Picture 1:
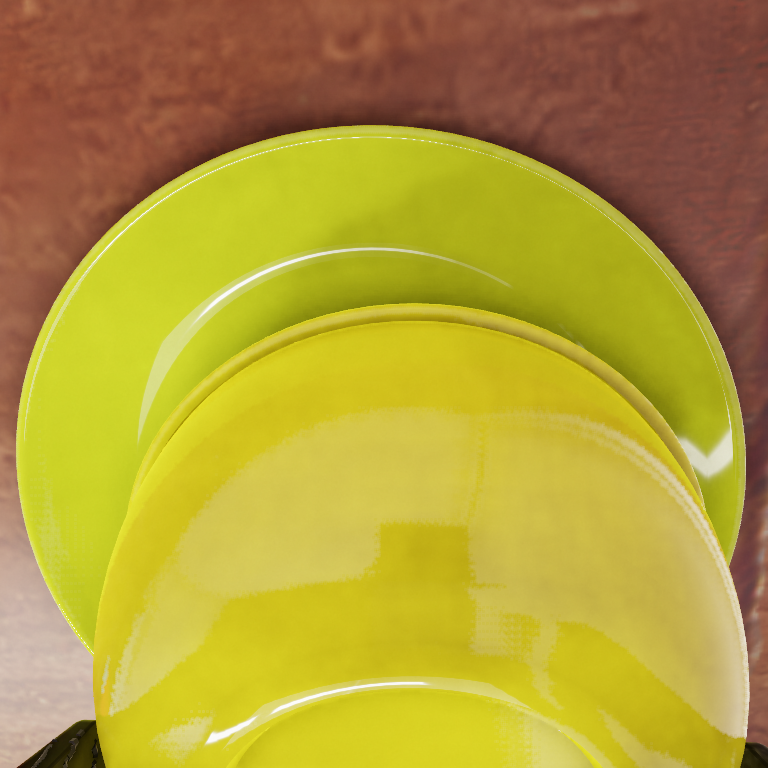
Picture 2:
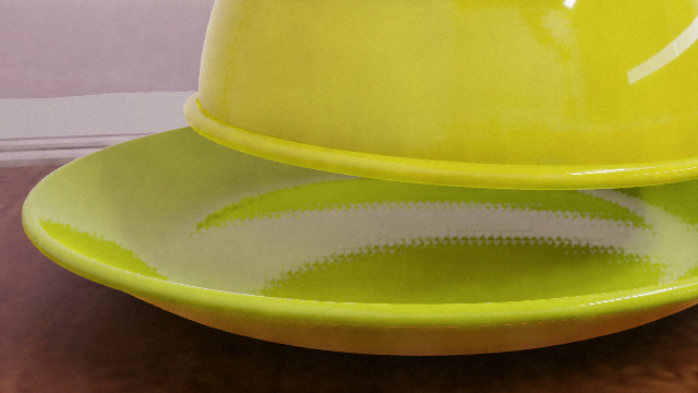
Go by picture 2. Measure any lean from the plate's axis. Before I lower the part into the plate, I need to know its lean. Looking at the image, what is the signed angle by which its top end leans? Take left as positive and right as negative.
-4°
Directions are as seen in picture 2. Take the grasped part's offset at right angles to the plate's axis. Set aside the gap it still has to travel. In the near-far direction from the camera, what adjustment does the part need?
Move it nearer the camera.
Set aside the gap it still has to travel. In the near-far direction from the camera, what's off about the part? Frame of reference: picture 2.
It's too far from the camera.
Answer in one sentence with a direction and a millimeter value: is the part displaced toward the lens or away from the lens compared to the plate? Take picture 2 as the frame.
It is displaced 9 mm away from the lens.
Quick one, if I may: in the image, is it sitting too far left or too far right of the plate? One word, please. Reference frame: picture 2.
right
